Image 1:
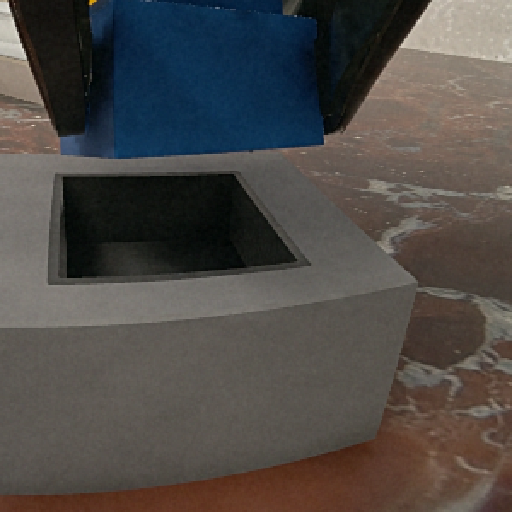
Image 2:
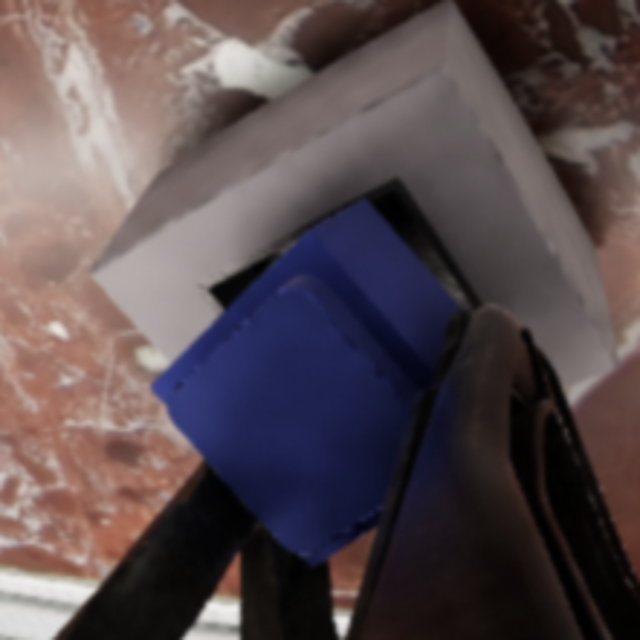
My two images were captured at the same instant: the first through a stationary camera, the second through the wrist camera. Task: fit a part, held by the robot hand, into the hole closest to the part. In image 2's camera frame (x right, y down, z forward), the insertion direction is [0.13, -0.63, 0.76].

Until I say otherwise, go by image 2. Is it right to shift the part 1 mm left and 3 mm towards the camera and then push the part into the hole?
Not yet. That move goes the wrong way. Swing the part's back end 15° right and 14° away from the camera, pivoting on its leading end. Turn it 15° clockwise, as seen from its back end. Shift the part 1 mm left and 3 mm away from the camera. Then slide it straight in.
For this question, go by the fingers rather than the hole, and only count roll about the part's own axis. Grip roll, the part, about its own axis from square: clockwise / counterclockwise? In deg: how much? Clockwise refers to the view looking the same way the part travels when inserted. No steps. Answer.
Counterclockwise, 13°
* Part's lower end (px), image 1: (181, 152)
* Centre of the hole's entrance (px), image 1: (163, 216)
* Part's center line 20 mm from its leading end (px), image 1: (176, 26)
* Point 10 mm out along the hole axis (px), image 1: (164, 158)
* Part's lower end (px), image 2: (362, 357)
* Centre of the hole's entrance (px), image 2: (358, 325)
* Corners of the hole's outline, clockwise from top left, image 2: (206, 289), (394, 189), (508, 362), (329, 434)
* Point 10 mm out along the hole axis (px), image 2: (349, 367)
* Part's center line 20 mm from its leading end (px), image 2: (307, 418)
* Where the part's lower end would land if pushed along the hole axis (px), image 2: (370, 313)
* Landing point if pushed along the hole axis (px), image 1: (179, 213)
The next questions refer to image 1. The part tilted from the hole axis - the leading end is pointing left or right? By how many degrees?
Right, 6°
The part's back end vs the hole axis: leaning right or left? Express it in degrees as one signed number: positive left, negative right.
6
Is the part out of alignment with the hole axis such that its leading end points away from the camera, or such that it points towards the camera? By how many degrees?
Towards, 19°
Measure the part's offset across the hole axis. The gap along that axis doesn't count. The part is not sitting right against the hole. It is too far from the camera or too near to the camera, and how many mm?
Too far from the camera, by 2 mm.
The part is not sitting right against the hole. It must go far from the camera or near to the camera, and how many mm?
Near to the camera, by 2 mm.
